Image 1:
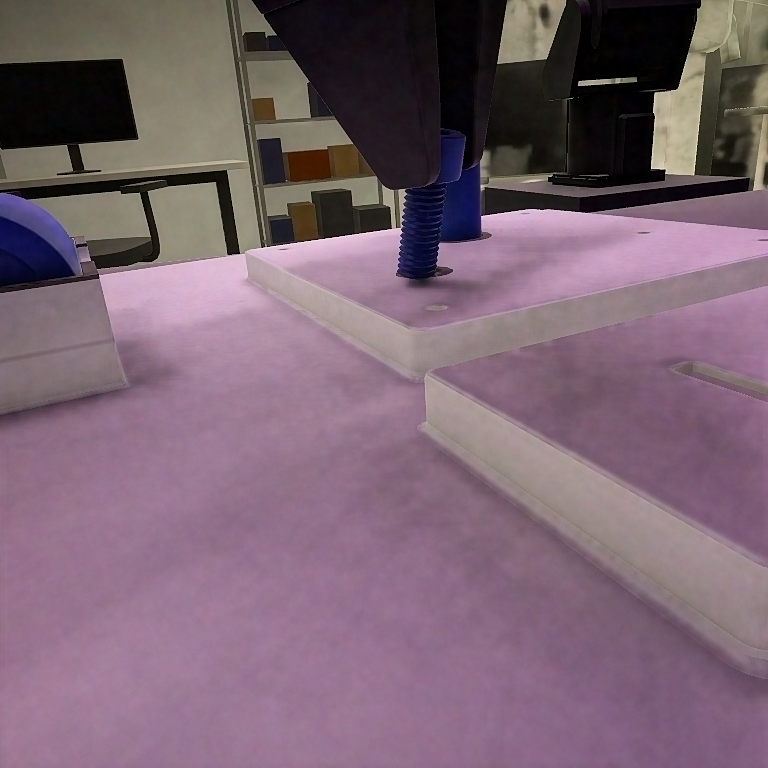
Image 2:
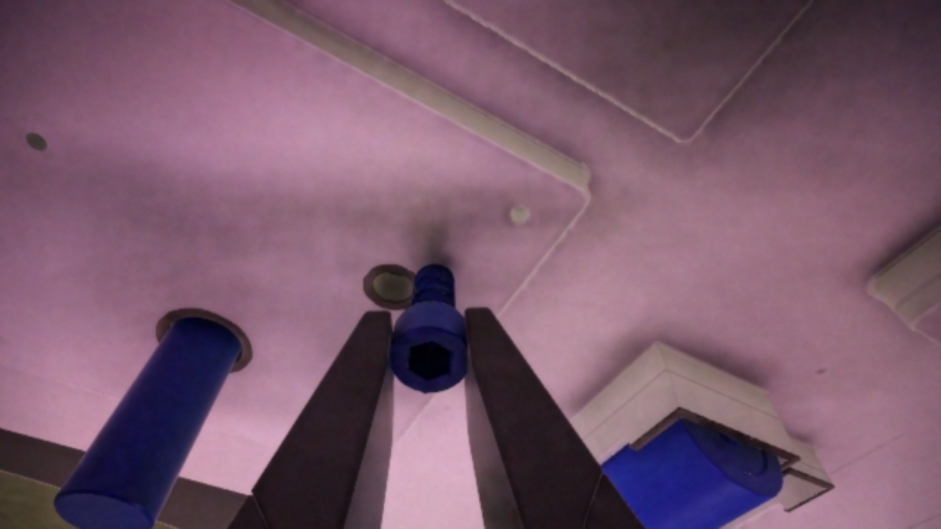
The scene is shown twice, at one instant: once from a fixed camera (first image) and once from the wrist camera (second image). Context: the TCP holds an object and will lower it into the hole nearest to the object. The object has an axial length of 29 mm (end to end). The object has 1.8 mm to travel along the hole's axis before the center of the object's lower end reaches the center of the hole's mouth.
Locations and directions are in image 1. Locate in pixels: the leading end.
[416, 273]

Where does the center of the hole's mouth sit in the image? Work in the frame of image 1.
[424, 271]

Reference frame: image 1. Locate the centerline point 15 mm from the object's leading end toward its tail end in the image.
[424, 202]

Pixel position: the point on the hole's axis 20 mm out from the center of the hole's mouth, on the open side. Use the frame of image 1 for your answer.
[419, 180]

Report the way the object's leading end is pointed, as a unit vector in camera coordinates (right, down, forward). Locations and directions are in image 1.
[-0.09, 0.86, 0.51]

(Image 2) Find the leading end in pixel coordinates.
[434, 280]

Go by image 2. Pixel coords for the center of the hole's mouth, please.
[393, 288]

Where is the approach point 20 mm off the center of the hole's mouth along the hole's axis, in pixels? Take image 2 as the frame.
[378, 358]

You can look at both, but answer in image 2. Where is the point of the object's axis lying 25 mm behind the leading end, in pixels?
[428, 348]

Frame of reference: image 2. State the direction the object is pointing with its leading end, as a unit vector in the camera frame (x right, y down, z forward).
[-0.02, -0.42, 0.91]

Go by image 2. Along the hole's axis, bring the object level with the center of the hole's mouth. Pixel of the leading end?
[435, 275]

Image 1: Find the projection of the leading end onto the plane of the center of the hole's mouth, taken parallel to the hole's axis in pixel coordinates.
[416, 281]

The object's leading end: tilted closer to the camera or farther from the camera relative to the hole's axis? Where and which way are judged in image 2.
farther

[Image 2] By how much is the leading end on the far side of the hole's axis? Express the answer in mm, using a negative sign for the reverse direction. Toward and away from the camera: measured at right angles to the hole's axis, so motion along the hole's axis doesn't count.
-5.4

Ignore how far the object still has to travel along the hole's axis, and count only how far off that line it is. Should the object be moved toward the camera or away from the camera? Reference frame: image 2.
away from the camera

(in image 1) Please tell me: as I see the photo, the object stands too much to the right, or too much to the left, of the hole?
Too much to the left

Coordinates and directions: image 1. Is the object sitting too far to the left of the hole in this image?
Yes

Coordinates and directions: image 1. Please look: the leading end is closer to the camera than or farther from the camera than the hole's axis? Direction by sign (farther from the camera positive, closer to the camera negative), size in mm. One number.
-9.8

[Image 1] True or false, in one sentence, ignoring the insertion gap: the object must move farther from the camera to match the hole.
True, it must move farther from the camera.
